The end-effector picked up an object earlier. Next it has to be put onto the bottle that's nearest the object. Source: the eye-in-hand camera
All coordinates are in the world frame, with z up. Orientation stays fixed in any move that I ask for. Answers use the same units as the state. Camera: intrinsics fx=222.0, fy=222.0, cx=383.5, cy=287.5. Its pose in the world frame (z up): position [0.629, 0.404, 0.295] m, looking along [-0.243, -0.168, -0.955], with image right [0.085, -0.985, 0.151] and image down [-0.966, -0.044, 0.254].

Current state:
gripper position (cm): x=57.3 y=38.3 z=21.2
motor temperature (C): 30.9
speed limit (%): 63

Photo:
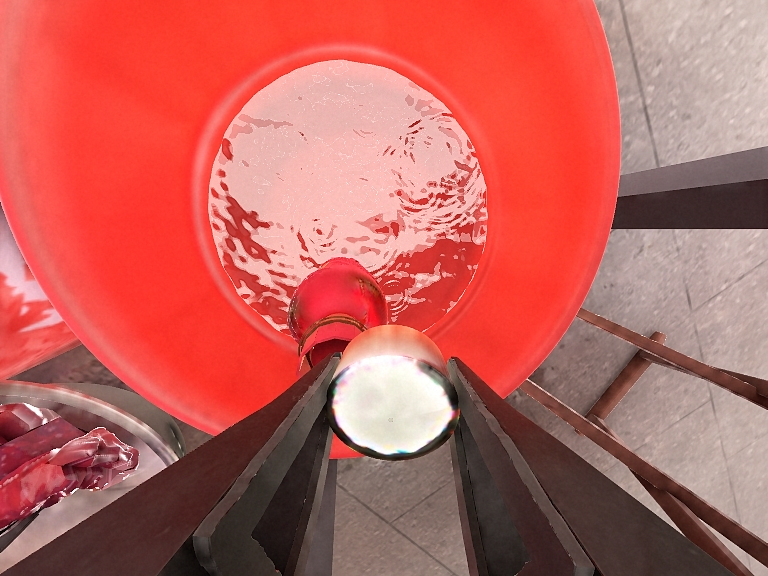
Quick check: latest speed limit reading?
63%

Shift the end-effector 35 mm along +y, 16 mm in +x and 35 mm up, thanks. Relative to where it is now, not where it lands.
x=1.6 y=3.5 z=3.5

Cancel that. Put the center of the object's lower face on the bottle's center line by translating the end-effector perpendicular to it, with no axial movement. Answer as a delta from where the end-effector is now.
x=-1.5 y=2.5 z=0.0
